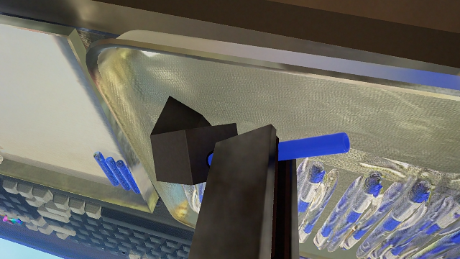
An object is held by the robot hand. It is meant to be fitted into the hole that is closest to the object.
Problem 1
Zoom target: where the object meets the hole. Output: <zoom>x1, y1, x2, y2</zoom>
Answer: <zoom>150, 110, 250, 210</zoom>
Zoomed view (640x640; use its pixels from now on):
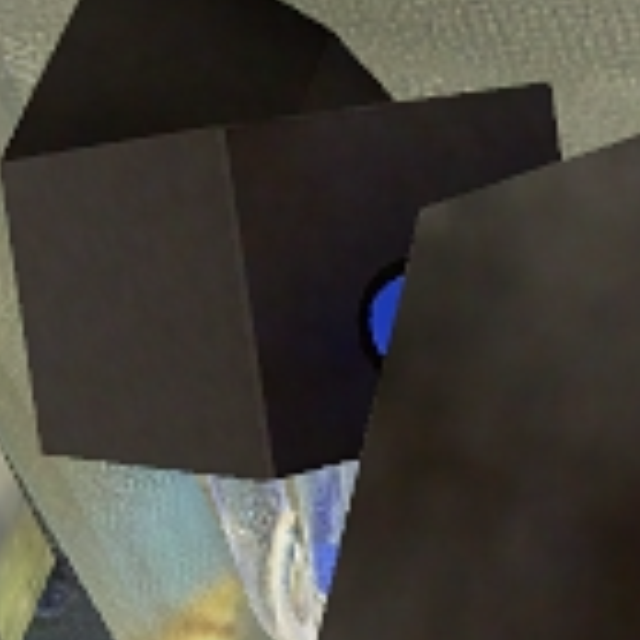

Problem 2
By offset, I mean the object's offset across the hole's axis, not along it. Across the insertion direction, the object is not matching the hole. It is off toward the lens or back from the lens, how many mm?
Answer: Toward the lens, 4.0 mm.

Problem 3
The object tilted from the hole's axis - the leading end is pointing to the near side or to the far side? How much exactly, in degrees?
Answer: 15.3° to the near side

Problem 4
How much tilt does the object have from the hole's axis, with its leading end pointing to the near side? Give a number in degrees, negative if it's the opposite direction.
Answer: 15.3

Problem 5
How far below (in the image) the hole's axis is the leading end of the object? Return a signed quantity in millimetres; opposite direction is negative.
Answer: 0.2

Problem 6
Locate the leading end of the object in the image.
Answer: [390, 324]

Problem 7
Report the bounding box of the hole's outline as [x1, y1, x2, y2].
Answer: [357, 257, 465, 385]

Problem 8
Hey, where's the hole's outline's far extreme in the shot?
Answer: [465, 321]

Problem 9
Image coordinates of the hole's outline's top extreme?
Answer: [412, 256]

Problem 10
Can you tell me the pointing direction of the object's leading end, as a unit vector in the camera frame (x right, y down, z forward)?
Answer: [-0.77, 0.16, 0.61]

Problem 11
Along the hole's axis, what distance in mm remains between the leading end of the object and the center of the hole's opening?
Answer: 3.5 mm

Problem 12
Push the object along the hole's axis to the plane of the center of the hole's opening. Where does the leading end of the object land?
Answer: [361, 324]

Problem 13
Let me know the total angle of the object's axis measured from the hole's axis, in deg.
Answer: 16.3
